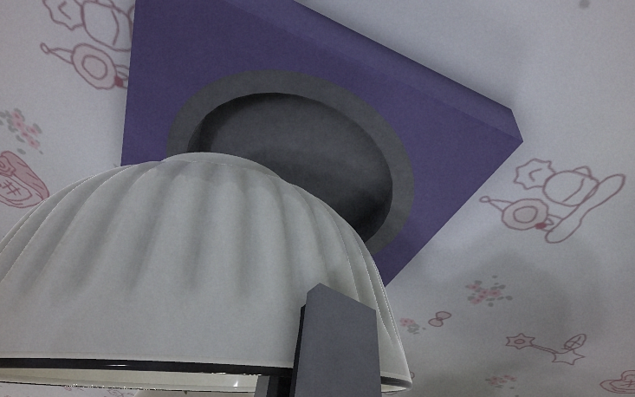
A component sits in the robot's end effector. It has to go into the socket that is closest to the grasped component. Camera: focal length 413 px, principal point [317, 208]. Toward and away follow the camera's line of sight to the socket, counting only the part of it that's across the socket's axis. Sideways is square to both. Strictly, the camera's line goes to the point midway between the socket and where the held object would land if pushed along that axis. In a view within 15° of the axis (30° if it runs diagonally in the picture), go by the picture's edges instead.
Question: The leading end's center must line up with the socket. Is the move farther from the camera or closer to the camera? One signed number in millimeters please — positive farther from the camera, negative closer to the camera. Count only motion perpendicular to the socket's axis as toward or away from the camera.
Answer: 10.8
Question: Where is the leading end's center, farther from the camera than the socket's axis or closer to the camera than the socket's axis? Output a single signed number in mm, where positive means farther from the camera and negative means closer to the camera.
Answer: -10.8
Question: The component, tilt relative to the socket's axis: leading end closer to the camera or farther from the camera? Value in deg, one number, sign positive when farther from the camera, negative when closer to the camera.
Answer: -18
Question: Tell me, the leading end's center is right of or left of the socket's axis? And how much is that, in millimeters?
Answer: Left, 22.9 mm
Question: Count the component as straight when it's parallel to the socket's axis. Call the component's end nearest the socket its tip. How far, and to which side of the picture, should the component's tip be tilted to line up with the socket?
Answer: 15° to the right
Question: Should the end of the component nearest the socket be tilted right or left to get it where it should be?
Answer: right
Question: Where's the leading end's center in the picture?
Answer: [220, 189]
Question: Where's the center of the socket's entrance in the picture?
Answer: [287, 189]
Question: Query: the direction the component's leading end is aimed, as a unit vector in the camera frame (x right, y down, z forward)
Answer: [0.02, -0.90, 0.43]
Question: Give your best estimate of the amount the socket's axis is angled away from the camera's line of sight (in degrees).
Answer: 42°
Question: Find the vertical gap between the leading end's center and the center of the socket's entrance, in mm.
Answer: 25.4 mm
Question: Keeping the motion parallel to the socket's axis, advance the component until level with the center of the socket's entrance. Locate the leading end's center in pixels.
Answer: [242, 148]
